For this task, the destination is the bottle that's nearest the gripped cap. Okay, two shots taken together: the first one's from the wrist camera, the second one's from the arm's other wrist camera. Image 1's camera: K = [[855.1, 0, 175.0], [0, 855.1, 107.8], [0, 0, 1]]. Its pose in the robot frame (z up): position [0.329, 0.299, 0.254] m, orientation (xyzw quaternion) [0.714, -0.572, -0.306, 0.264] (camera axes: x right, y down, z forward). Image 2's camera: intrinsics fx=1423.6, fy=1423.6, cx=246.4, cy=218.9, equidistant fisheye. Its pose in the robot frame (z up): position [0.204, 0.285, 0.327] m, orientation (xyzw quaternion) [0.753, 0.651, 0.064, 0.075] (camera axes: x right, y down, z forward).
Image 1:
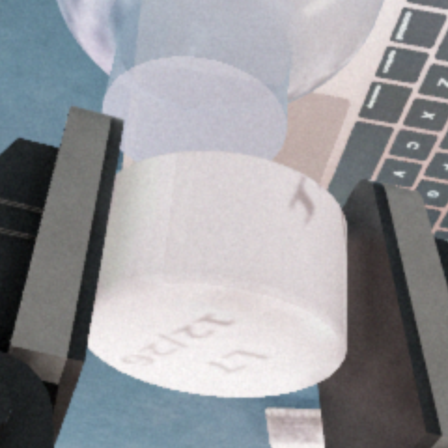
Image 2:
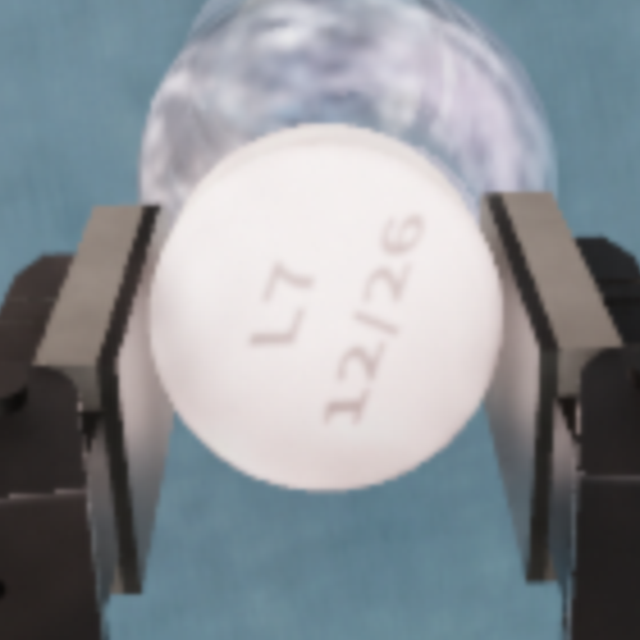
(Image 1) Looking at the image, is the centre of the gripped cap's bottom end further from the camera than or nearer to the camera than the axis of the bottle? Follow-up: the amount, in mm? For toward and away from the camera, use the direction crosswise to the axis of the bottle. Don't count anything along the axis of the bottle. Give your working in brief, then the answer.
Image 1: leading end at (220,222), bottle at (193,123)
Image 2: leading end at (324,284), bottle at (369,253)
Let g be the gap along the axis, d the offset away from image 1's camera, and s the offset to the right in image 1
s ≈ 5.5 mm
In image 1 it looks 12.1 mm out along the axis: 0.75 g + 0.66 d - 0.02 s = 12.1
In image 2 it looks 1.4 mm out along the axis: 0.24 g - 0.96 d - 0.12 s = 1.4
Solving: g = 14.9 mm, d = 1.6 mm
Answer: further, 1.6 mm
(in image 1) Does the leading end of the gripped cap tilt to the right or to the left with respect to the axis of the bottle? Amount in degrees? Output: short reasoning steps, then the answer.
Leading end at (220,222)
10 mm back along its center line: (212,293)
If it were straight, that would be at (211,290)
The difference has a component of 1.7 px to the right
At about 8.22 px/mm, that's 1.7 / 8.22 = 0.2 mm
Its rear end leans asin(0.2 / 10) = 1° that way, so its leading end points to the left
Answer: left, 1°
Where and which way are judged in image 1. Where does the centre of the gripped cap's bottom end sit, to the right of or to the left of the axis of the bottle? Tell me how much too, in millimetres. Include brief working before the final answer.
Leading end at (220,222), bottle at (193,123)
Gap along the axis ≈ 15.0 mm
Pushed straight on, it lands at (230,136)
Its miss has a component of 38.8 px to the right
Scale that way ≈ 7.11 px/mm
Offset = 38.8 / 7.11 = 5.5 mm
Answer: right, 5.5 mm
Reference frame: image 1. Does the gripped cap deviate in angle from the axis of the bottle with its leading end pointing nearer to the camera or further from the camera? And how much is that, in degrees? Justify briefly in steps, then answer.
Leading end at (220,222)
10 mm back along its center line: (212,293)
If it were straight, that would be at (211,290)
The difference has a component of 3.1 px further from the camera
At about 4.29 px/mm, that's 3.1 / 4.29 = 0.7 mm
Its rear end leans asin(0.7 / 10) = 4° that way, so its leading end points nearer to the camera
Answer: nearer, 4°
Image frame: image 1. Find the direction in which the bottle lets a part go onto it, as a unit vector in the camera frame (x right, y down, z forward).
[0.14, -0.73, 0.67]
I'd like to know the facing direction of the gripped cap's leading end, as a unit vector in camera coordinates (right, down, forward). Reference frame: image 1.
[0.12, -0.78, 0.62]
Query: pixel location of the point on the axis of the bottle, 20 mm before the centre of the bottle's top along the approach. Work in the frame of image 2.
(385,298)
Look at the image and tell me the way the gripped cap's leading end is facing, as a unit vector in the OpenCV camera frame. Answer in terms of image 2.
[0.04, -0.13, 0.99]
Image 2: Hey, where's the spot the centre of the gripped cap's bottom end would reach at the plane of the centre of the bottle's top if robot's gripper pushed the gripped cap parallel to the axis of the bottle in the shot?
(317,252)
